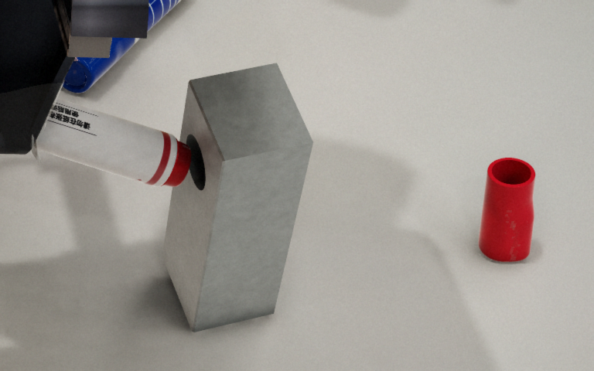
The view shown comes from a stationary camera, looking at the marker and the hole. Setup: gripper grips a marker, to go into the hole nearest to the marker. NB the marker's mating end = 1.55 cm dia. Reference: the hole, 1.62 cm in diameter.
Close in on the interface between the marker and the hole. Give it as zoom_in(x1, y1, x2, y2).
zoom_in(0, 80, 220, 300)
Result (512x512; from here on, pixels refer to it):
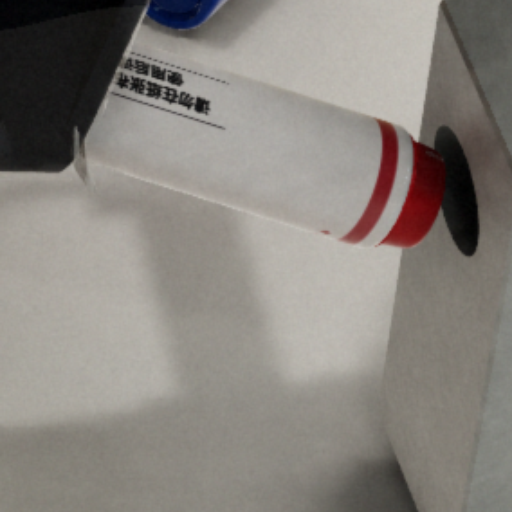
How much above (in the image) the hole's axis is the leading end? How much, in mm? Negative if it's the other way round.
-0.1
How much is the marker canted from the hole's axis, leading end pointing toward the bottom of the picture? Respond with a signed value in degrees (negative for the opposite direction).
27
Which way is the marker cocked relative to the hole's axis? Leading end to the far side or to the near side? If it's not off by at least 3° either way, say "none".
far side
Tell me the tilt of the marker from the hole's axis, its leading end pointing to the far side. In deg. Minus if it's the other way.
12
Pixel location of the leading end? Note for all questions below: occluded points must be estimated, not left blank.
[424, 198]
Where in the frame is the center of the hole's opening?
[456, 191]
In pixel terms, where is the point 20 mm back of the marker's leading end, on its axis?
[277, 152]
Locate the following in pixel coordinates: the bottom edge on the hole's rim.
[469, 256]
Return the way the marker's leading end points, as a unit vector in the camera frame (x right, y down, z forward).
[0.85, 0.27, 0.45]
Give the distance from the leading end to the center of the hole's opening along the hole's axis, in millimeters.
4.1
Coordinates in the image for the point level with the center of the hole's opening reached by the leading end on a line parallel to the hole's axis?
[456, 191]
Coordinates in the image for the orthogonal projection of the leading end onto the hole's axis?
[423, 197]
